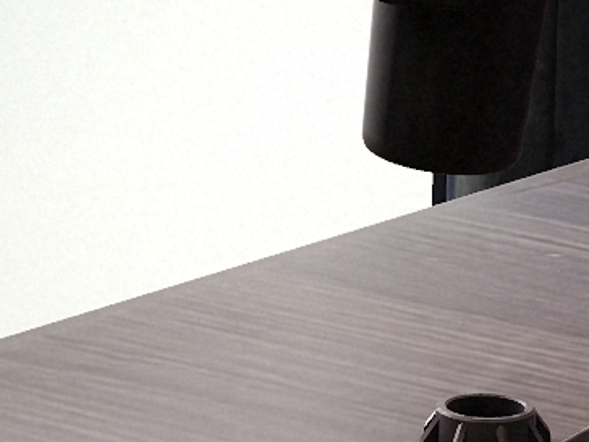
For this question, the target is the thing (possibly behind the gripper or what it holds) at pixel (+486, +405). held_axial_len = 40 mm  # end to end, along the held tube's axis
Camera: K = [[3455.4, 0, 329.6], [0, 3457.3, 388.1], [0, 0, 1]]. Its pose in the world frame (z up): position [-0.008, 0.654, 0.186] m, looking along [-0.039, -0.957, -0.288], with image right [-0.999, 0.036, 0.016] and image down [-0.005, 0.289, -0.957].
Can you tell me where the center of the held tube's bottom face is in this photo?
(439, 153)
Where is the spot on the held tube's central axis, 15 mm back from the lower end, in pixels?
(453, 50)
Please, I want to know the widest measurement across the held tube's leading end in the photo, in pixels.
160
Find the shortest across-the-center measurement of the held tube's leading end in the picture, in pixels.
43
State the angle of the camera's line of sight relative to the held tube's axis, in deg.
75
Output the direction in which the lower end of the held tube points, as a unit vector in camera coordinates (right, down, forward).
[-0.11, 0.94, 0.33]
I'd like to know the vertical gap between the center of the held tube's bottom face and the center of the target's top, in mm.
36
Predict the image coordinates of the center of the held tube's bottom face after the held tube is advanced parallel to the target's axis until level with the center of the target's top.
(433, 396)
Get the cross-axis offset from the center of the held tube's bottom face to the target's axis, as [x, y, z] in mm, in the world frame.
[-7.3, 4.2, 0.0]
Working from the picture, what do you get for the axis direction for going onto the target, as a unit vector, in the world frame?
[0.00, 0.00, -1.00]
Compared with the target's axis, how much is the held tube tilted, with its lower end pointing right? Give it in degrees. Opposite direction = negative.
-6
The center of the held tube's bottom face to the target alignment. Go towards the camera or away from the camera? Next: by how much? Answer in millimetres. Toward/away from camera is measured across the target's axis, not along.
4 mm towards
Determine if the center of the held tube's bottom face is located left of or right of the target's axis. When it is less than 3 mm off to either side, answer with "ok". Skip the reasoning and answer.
left
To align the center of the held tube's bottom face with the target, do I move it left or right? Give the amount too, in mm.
8 mm right
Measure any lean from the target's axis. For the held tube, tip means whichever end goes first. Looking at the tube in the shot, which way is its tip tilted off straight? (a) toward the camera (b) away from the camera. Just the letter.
b
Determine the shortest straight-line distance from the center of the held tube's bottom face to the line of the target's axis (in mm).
8
